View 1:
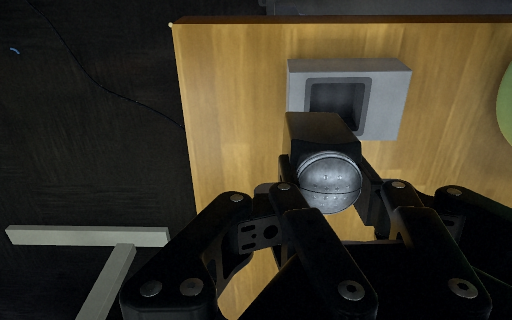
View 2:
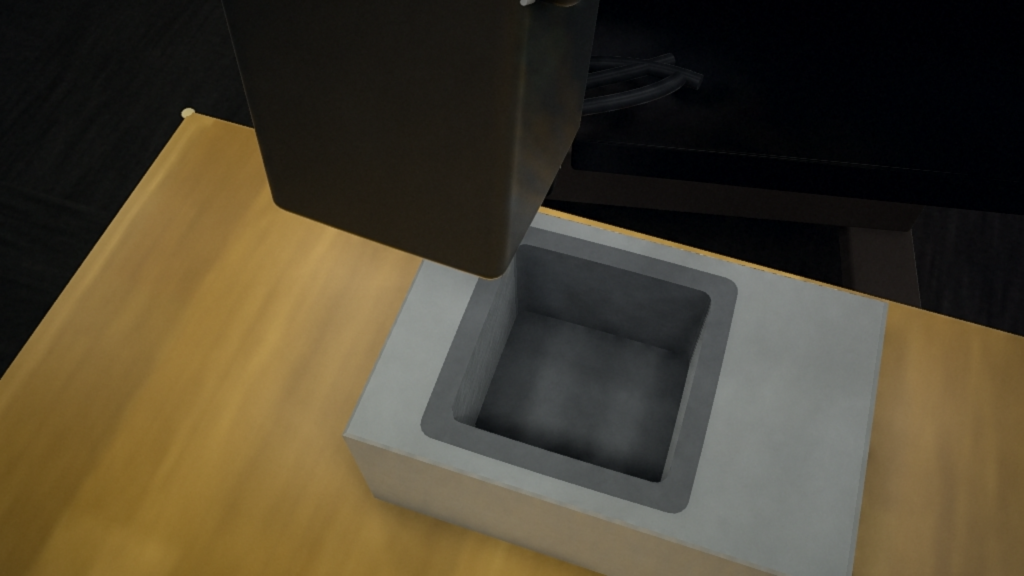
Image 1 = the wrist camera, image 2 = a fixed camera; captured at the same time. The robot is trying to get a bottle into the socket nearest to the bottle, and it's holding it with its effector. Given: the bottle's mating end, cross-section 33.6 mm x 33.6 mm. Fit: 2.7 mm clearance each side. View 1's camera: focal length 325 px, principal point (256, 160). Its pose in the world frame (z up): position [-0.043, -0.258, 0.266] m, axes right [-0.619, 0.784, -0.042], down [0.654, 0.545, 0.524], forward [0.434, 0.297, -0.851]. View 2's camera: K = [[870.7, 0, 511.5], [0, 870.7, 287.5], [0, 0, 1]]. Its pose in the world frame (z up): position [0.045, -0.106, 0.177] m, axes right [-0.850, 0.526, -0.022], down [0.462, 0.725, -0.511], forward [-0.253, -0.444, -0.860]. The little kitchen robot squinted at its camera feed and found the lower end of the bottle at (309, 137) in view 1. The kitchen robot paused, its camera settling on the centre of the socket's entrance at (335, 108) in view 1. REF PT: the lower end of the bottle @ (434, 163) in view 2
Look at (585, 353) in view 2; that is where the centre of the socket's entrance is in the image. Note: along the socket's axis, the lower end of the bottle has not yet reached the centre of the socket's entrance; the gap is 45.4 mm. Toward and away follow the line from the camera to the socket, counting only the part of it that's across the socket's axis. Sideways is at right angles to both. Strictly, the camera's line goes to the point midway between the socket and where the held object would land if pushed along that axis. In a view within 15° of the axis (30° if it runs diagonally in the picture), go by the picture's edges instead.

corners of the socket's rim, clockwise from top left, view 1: (311, 83), (366, 82), (358, 131), (307, 131)
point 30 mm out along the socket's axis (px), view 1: (343, 125)
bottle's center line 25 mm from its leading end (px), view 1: (315, 152)
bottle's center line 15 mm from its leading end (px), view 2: (431, 78)
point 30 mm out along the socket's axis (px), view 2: (595, 264)
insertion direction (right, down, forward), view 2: [0.02, 0.51, 0.86]
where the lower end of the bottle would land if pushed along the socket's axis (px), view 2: (458, 319)
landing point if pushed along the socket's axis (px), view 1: (303, 109)
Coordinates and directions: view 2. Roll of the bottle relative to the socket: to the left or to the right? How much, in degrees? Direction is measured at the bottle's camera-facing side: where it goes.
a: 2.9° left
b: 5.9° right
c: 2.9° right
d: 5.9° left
a
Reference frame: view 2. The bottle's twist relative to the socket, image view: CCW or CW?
CW
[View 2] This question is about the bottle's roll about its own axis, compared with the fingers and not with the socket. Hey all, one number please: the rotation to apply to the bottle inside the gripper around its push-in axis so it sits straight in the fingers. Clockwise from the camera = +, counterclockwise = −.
-2.5°
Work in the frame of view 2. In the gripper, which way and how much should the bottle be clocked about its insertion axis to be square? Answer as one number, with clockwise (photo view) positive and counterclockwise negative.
-2.5°
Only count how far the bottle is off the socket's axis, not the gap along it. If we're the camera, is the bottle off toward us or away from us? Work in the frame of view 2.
away from us
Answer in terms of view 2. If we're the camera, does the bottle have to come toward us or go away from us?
toward us
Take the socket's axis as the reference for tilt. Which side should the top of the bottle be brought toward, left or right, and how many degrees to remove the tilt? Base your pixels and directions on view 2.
Left, 4.3°
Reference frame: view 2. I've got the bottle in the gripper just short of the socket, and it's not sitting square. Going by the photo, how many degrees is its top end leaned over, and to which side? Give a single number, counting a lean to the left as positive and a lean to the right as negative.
-4.3°
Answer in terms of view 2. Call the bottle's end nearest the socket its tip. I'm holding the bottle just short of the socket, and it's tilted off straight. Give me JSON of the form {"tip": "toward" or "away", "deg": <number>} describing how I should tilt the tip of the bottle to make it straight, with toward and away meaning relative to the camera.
{"tip": "away", "deg": 6.5}
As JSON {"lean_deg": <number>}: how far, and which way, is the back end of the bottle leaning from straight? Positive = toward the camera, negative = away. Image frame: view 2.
{"lean_deg": -6.5}
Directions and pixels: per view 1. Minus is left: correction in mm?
22.8 mm
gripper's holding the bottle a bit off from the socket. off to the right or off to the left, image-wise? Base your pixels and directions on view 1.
to the left
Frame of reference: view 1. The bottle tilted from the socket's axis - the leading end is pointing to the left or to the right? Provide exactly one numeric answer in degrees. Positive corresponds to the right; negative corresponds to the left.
-4.3
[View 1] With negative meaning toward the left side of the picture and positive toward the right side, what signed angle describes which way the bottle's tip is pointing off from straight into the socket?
-4.3°
